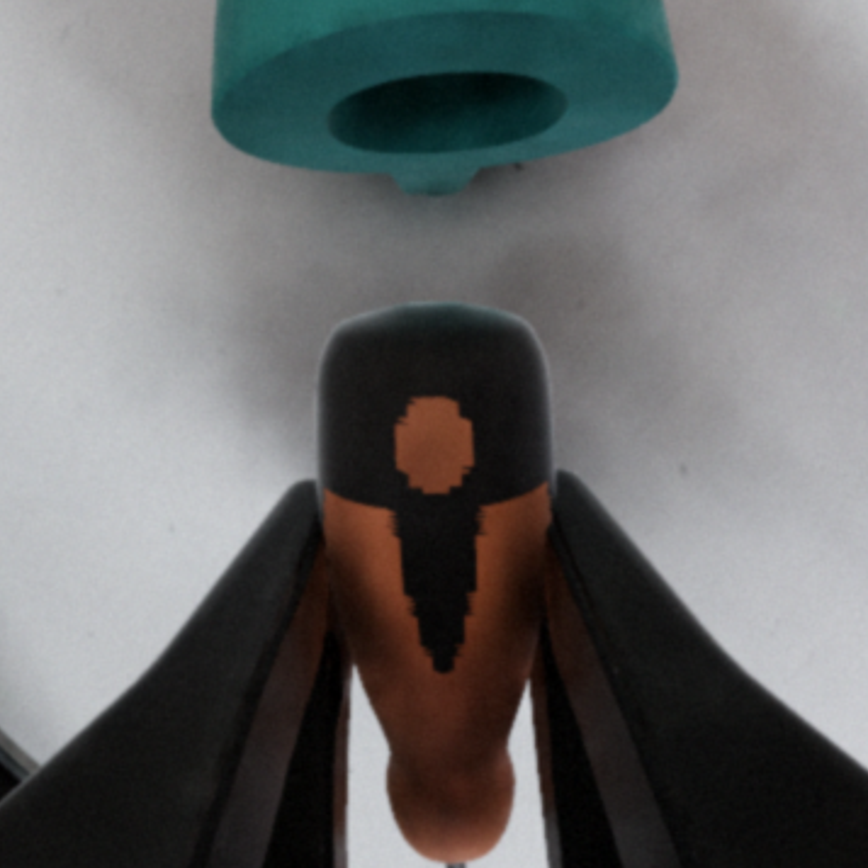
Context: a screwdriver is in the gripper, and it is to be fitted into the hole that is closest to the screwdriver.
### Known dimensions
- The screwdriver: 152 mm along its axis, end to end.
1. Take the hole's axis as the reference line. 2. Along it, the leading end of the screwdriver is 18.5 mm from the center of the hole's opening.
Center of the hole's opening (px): (447, 120)
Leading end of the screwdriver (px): (430, 304)
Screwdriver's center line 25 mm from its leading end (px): (438, 543)
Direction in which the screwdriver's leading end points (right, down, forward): [-0.02, -1.00, -0.07]
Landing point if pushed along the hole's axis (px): (416, 114)
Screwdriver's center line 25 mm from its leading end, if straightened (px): (453, 550)
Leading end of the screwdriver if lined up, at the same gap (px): (462, 301)
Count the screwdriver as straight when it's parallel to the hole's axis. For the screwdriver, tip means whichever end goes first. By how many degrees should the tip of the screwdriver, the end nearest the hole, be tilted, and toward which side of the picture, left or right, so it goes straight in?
3.4° to the left
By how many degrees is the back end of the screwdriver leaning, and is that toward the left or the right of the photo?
3.4°, toward the left.
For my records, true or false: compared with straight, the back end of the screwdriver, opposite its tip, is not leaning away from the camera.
False
